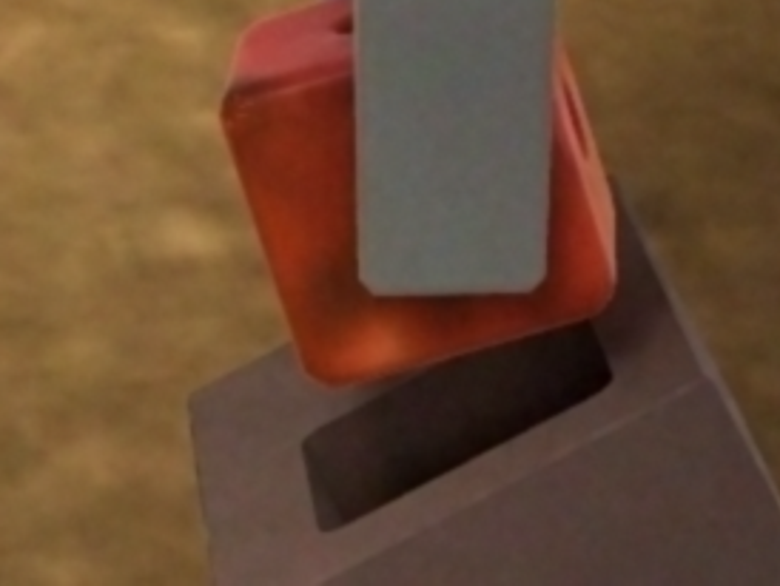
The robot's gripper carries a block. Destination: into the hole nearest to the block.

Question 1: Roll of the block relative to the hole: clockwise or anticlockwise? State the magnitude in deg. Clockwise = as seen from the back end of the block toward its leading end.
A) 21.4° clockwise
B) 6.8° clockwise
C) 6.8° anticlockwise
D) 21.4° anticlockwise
B
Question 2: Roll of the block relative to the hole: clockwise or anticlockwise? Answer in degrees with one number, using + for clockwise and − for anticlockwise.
6.8
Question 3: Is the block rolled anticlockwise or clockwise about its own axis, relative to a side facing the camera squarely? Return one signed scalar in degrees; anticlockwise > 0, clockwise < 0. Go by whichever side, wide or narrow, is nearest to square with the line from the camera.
-6.7
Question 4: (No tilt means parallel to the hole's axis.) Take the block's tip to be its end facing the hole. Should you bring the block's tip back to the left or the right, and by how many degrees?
The right, 10.1°
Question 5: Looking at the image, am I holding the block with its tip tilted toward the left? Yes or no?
Yes
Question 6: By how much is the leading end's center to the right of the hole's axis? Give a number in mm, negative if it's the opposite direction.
6.7
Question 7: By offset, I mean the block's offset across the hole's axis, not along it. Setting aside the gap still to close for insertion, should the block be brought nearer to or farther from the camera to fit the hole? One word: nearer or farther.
nearer
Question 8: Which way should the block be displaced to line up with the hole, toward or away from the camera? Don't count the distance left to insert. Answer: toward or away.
toward
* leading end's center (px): (469, 311)
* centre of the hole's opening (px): (453, 411)
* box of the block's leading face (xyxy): [313, 224, 618, 402]
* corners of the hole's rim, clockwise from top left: (299, 437), (578, 291), (616, 384), (320, 539)
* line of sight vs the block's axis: 73.9°
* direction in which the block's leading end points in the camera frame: [0.30, 0.93, 0.22]
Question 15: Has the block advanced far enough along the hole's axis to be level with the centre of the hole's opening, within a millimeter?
no
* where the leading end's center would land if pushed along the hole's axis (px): (505, 376)
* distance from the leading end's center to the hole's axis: 7.0 mm
